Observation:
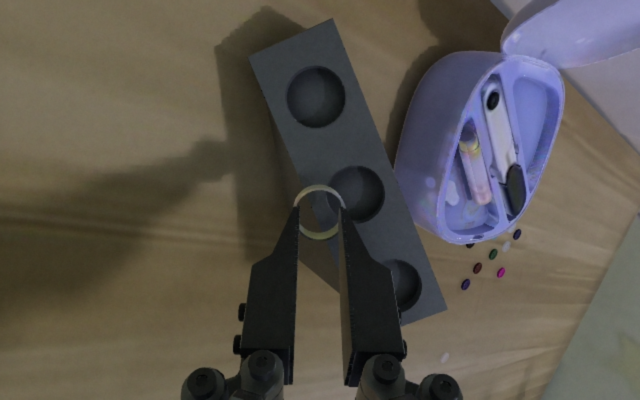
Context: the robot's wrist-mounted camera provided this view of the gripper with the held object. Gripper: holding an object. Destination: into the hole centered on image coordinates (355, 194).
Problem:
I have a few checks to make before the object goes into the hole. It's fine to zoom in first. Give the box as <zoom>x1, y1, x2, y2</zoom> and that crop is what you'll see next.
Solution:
<zoom>210, 100, 400, 290</zoom>
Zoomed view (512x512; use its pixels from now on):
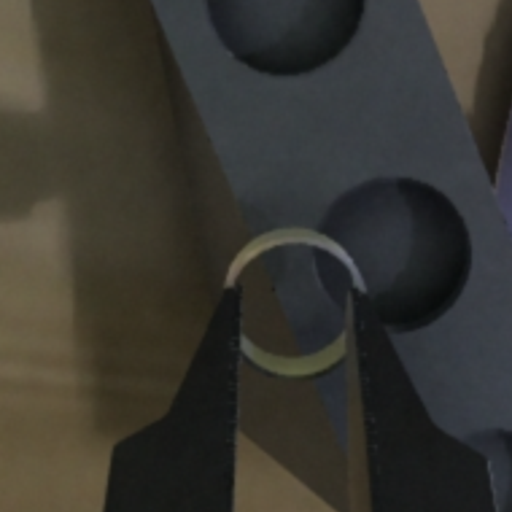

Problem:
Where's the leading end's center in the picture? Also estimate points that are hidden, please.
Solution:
[292, 296]

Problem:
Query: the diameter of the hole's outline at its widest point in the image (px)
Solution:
160 px

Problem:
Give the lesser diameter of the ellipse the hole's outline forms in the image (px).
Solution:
156 px

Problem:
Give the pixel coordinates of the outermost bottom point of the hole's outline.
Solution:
[390, 334]

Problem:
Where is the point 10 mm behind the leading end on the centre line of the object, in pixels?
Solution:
[295, 308]

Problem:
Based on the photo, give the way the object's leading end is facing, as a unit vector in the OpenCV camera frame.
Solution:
[-0.04, -0.14, 0.99]

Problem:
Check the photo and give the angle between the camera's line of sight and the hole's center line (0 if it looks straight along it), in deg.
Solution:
9°

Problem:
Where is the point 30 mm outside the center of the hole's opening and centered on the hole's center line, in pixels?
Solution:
[401, 290]

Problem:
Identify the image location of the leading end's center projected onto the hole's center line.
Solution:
[394, 265]

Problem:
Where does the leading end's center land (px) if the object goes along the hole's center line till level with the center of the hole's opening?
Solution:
[295, 285]

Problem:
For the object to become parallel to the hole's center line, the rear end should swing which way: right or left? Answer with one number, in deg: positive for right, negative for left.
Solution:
-5

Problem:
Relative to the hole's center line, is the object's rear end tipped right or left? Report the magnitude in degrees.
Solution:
Right, 5°

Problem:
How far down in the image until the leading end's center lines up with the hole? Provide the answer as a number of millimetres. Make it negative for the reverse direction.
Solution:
-4.5

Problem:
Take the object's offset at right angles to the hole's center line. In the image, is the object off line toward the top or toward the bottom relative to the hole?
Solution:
Toward the bottom
